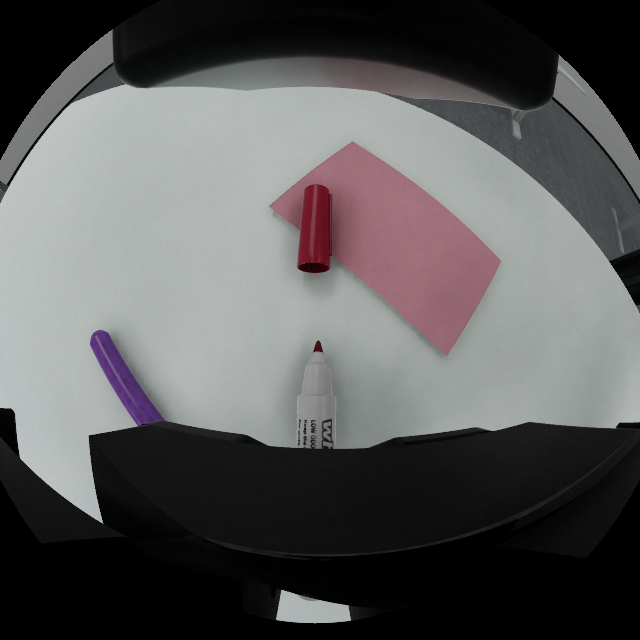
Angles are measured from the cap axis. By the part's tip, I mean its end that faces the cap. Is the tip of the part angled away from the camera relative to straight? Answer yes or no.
yes
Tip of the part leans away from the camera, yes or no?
Yes
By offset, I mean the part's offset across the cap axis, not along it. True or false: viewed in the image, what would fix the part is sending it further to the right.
False
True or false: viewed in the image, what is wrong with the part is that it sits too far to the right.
True
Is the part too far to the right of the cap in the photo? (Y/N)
Y
